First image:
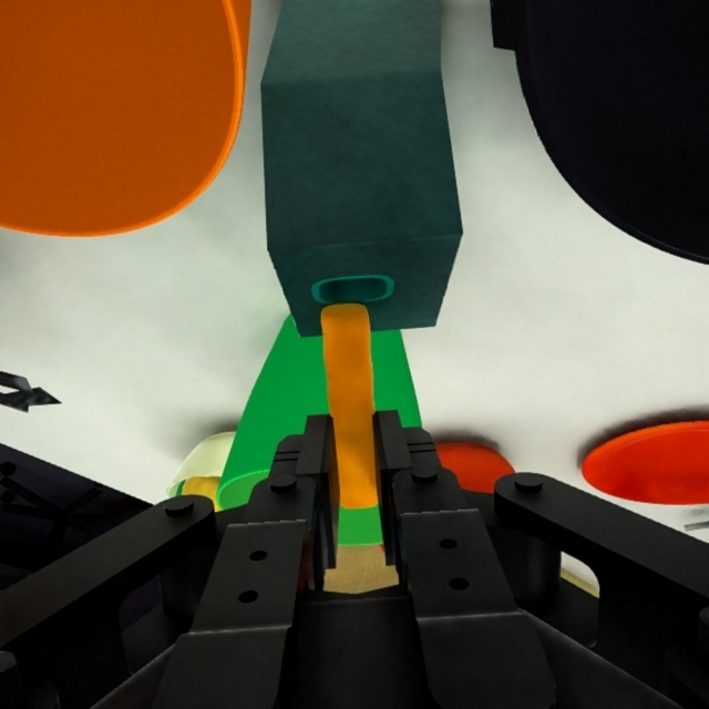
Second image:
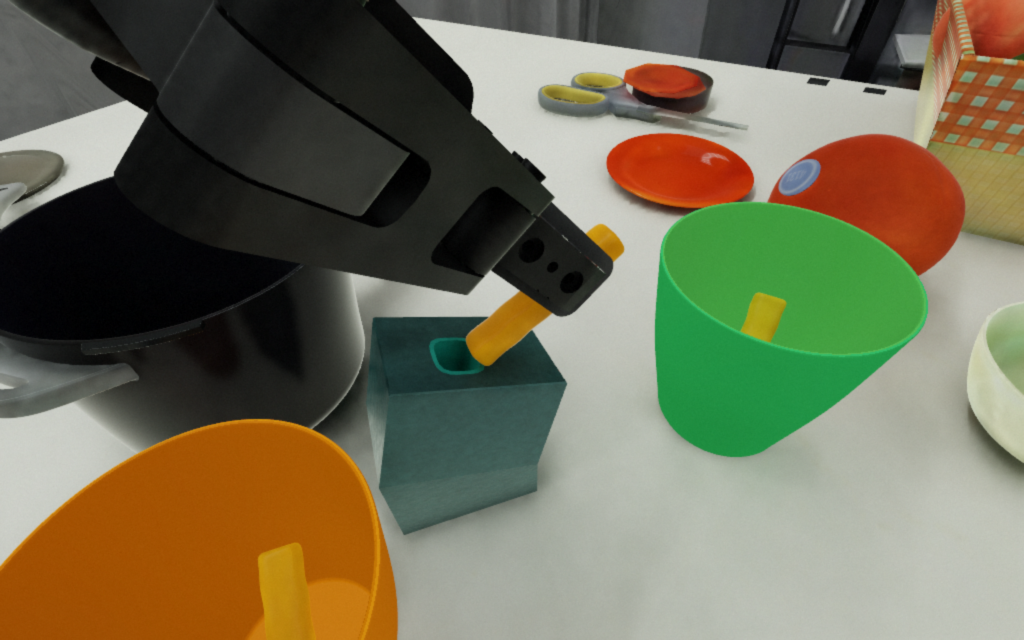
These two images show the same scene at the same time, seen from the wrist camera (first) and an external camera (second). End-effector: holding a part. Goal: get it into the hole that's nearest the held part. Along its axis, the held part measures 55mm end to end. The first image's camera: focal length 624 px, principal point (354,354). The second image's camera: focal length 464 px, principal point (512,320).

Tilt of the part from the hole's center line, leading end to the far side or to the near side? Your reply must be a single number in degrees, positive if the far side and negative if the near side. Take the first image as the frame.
-40

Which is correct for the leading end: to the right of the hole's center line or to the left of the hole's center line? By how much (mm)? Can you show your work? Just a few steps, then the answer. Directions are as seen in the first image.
Leading end at (343,308), hole at (353,290)
Gap along the axis ≈ 2.5 mm
Pushed straight in, it lands at (343,298)
Its miss has a component of 10.7 px left
Scale that way ≈ 4.31 px/mm
Offset = 10.7 / 4.31 = 2.5 mm
=> Left, 2.5 mm

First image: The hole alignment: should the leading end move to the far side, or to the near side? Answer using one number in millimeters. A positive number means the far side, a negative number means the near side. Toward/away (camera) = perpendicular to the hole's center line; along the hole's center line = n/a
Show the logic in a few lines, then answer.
The first image: leading end at (343,308), hole at (353,290)
The second image: leading end at (474,353), hole at (456,355)
Let g be the gap along the axis, d the offset away from the first image's camera, and s the offset to the right in the first image
s ≈ -2.5 mm
In the first image it looks 4.1 mm out along the axis: 0.93 g + 0.37 d = 4.1
In the second image it looks 5.4 mm across the axis (right is positive): 0.93 d - 0.36 s = 5.4
Solving: g = 2.5 mm, d = 4.8 mm
=> -4.8
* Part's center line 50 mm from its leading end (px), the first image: (357,485)
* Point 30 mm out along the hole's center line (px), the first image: (363,420)
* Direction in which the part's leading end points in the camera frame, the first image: [-0.07, -0.91, -0.40]
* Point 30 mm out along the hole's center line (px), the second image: (473,270)
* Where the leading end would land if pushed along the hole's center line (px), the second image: (473,359)

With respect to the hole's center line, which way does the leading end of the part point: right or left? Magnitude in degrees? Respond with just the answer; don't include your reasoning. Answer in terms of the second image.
Left, 36°

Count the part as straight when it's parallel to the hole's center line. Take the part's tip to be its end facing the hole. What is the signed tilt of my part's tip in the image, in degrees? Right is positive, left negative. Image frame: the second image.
-36°
